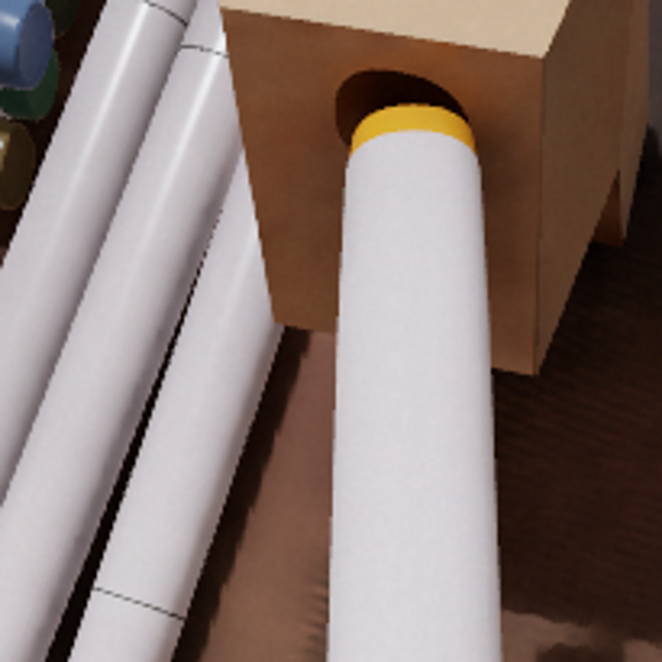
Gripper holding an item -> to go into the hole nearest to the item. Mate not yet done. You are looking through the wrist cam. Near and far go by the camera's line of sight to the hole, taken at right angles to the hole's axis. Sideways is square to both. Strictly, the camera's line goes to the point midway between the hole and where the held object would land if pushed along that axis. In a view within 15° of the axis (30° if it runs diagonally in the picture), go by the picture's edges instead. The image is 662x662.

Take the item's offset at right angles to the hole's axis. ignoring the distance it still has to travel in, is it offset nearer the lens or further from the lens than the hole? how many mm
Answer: nearer the lens, 0.8 mm

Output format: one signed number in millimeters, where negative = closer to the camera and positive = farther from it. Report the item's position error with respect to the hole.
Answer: -0.8

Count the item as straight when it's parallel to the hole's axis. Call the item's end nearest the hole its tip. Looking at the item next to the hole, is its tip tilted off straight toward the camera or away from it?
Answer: Its tip is tilted off away from the camera.

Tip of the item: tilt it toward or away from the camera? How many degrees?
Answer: Toward, 8°

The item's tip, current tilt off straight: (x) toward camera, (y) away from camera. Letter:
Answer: y

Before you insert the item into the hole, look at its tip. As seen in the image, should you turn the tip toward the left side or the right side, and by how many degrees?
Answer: The right side, 17 degrees

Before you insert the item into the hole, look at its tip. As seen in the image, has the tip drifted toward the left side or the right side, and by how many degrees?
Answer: The left side, 17 degrees

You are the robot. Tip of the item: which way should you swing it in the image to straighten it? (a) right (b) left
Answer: a

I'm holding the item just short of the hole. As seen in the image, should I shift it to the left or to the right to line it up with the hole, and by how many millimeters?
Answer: To the left, 2.1 mm
